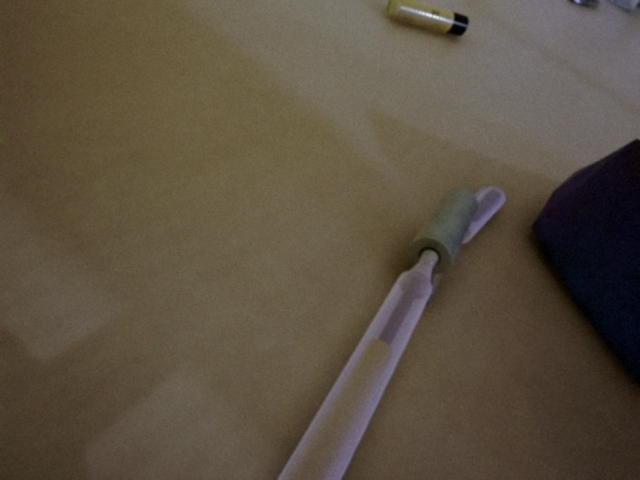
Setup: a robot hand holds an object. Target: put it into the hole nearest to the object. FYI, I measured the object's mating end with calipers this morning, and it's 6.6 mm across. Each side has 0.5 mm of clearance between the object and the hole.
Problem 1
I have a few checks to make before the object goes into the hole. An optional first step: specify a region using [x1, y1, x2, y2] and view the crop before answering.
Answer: [370, 220, 490, 340]
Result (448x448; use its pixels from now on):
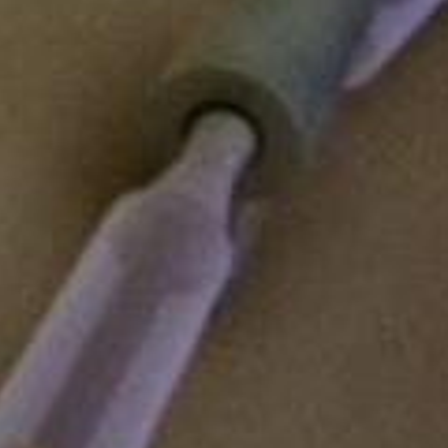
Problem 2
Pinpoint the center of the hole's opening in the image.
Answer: (222, 136)
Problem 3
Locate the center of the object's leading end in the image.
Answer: (225, 137)
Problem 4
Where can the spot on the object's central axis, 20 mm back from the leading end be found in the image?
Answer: (151, 272)
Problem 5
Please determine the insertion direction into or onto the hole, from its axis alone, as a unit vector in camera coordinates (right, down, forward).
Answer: [0.49, -0.53, 0.69]
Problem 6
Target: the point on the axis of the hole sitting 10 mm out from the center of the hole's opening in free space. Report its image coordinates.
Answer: (184, 202)
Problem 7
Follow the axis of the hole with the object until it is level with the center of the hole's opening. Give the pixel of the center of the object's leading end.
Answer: (232, 123)
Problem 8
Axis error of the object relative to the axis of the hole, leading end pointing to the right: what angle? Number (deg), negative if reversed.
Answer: -1
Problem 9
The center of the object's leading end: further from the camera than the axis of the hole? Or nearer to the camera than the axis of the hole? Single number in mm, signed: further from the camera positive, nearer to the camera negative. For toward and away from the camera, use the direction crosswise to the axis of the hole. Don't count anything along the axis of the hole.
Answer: -2
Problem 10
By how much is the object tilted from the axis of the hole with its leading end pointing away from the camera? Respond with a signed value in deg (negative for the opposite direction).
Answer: 3
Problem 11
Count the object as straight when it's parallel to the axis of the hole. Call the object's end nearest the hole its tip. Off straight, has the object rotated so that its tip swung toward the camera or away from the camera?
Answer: Away from the camera
